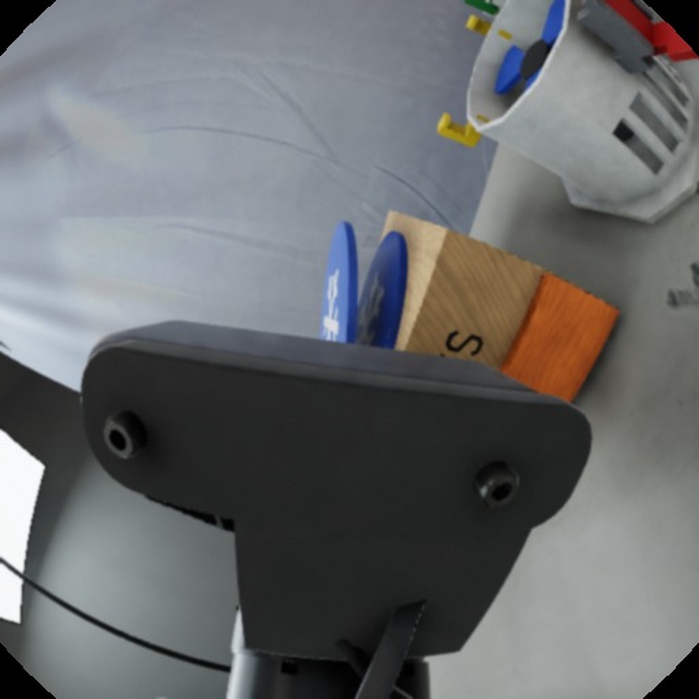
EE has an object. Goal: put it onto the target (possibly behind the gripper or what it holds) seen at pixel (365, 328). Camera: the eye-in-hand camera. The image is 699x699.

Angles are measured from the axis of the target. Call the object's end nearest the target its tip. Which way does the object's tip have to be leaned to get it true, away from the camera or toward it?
Toward
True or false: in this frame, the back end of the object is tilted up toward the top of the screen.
False
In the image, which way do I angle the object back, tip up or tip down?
Tip down
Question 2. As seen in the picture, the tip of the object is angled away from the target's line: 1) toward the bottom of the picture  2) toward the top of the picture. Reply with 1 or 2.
2
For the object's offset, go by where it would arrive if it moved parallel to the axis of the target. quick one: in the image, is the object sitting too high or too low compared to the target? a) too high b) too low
b
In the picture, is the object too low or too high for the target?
It's too low in the picture.
